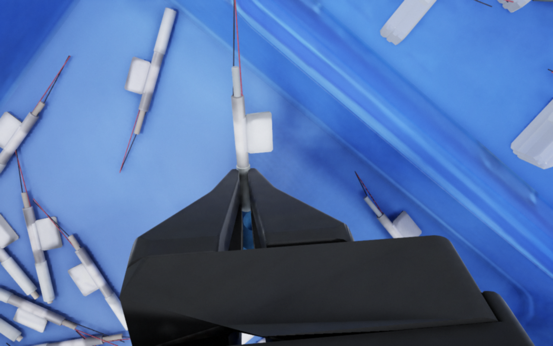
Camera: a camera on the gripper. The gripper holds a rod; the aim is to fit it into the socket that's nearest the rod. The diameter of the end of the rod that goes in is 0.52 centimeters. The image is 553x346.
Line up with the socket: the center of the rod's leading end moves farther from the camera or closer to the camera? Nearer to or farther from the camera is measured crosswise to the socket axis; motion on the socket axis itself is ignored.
Closer

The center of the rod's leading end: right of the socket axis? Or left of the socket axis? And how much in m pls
Left, 0.004 m

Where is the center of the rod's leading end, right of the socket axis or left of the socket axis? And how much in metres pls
Left, 0.004 m

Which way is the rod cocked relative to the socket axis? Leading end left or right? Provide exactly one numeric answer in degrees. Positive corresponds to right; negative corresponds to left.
0

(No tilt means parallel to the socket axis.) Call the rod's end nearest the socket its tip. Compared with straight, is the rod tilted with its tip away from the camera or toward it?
It's tilted with its tip toward the camera.

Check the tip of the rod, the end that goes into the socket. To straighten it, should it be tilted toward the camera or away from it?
Away from it
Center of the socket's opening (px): (256, 220)
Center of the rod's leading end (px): (246, 208)
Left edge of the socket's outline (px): (242, 221)
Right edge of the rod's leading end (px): (253, 208)
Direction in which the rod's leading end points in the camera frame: [0.03, 0.85, 0.53]
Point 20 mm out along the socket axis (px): (254, 185)
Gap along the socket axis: 0.004 m
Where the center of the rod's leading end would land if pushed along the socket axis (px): (247, 214)
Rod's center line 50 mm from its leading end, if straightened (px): (238, 106)
